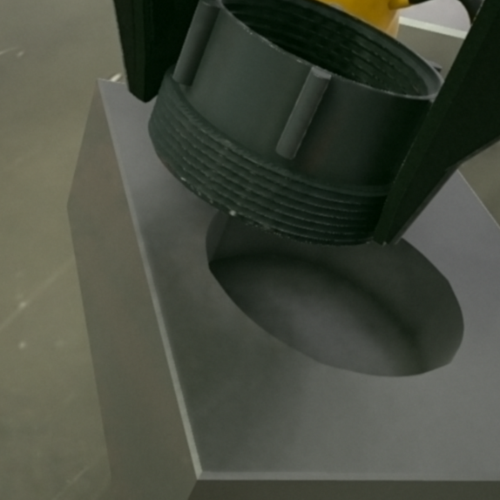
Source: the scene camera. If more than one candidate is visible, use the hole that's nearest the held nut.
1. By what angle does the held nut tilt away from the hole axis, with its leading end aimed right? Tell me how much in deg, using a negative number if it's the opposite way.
-1
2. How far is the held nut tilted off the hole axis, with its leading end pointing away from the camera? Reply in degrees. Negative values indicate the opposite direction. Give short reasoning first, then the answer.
Leading end at (269, 173)
30 mm back along its center line: (327, 45)
If it were straight, that would be at (321, 47)
The difference has a component of 5.2 px away from the camera
At about 1.81 px/mm, that's 5.2 / 1.81 = 2.9 mm
Its tail end leans asin(2.9 / 30) = 6° that way, so its leading end points towards the camera
Final answer: -6
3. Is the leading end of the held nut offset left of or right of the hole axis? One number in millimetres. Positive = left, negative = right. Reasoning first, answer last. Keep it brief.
Leading end at (269, 173), hole at (337, 275)
Gap along the axis ≈ 12.3 mm
Pushed straight in, it lands at (251, 218)
Its miss has a component of 101.9 px left
Scale that way ≈ 4.45 px/mm
Offset = 101.9 / 4.45 = 22.9 mm
Final answer: 22.9
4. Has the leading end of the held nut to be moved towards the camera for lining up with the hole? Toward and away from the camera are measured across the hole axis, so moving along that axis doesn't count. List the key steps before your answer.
Leading end at (269, 173), hole at (337, 275)
Gap along the axis ≈ 12.3 mm
Pushed straight in, it lands at (251, 218)
Its miss has a component of 16.1 px away from the camera
Scale that way ≈ 2.37 px/mm
Offset = 16.1 / 2.37 = 6.8 mm
Final answer: Yes
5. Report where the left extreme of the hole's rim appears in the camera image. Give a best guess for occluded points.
(209, 217)
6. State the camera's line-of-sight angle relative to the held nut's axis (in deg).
67°
